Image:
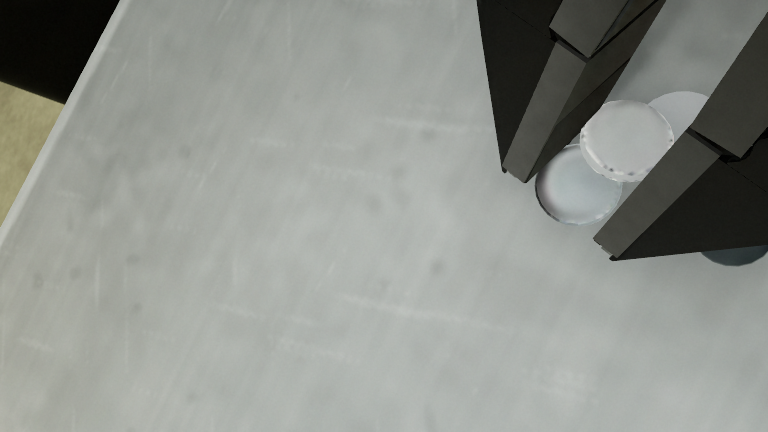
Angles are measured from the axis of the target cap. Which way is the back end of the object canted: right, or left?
It's canted right.
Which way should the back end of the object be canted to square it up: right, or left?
It should be canted left.
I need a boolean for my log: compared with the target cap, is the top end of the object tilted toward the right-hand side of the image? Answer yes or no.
yes
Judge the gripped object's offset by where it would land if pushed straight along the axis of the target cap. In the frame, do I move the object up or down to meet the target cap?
down
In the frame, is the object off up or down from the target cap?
up
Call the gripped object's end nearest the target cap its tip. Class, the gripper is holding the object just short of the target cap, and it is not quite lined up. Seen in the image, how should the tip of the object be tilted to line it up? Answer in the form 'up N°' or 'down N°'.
up 13°
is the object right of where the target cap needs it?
yes
